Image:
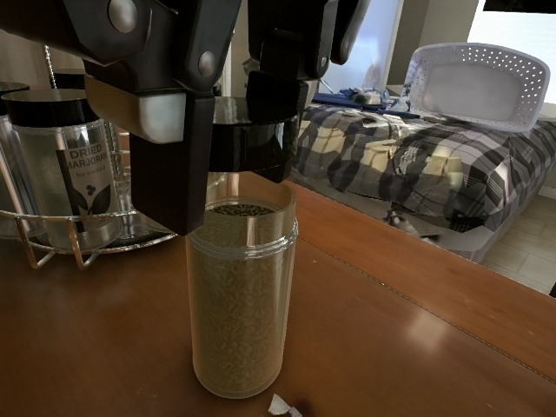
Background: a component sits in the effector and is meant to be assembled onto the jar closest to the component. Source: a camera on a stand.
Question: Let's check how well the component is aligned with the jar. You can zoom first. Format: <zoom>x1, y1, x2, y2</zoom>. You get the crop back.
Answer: <zoom>90, 50, 340, 300</zoom>
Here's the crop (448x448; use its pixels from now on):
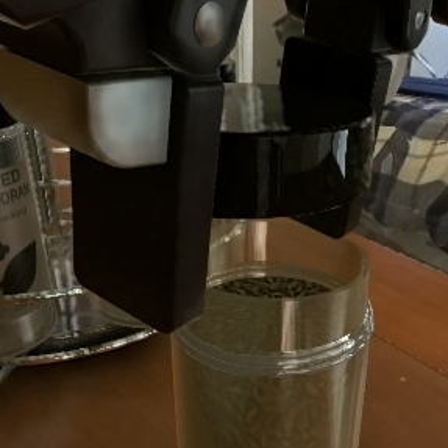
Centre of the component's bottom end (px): (246, 174)
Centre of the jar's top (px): (274, 254)
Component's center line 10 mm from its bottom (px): (244, 117)
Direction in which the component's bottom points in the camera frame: [-0.05, 0.89, 0.46]
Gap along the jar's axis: 18 mm
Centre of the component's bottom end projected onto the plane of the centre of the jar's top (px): (245, 266)

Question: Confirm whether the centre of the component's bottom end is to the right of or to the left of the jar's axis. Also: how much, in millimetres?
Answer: Left, 6 mm

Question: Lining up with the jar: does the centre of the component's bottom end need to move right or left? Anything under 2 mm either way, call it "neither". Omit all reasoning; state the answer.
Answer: Right

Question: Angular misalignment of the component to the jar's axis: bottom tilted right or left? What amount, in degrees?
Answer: Right, 1.3°

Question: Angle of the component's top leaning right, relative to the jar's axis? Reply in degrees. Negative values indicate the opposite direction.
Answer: -1.3

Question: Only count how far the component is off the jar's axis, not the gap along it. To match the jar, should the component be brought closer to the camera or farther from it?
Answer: Farther

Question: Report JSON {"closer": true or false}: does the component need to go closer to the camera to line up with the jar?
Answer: {"closer": false}
